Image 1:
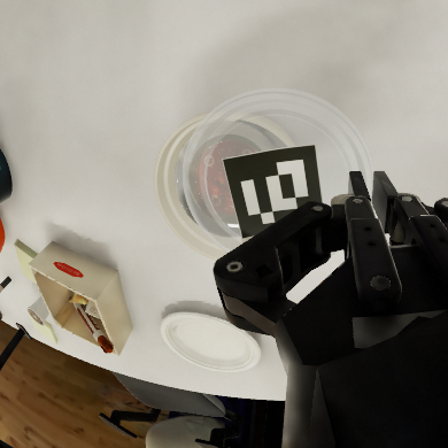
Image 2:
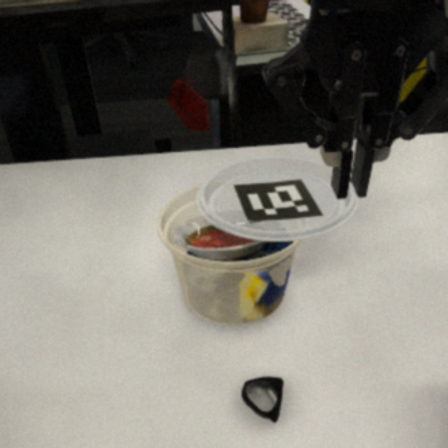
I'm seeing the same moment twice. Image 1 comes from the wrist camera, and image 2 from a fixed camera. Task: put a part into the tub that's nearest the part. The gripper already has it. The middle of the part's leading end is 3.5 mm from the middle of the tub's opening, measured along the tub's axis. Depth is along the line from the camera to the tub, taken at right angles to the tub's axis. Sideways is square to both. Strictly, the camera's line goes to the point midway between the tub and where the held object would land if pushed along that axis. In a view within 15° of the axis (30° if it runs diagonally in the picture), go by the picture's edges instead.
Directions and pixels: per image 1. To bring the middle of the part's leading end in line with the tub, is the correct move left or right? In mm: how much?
Left, 25.5 mm
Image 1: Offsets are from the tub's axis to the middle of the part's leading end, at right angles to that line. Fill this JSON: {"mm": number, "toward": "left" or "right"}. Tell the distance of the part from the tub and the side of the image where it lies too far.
{"mm": 25.5, "toward": "right"}
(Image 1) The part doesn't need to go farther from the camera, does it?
Yes, it does.
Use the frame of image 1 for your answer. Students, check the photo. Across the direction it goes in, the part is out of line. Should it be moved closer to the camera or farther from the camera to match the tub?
Farther
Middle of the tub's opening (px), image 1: (228, 197)
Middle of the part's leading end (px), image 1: (276, 185)
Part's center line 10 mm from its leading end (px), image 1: (275, 192)
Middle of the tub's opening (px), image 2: (232, 217)
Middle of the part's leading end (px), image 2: (275, 203)
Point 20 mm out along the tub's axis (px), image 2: (232, 193)
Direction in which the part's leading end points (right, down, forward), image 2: [0.06, 0.72, 0.69]
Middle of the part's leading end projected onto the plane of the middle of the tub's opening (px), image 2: (275, 207)
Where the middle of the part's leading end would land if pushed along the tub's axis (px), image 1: (277, 183)
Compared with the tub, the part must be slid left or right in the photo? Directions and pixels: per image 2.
Left
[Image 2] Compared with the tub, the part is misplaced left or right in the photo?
Right
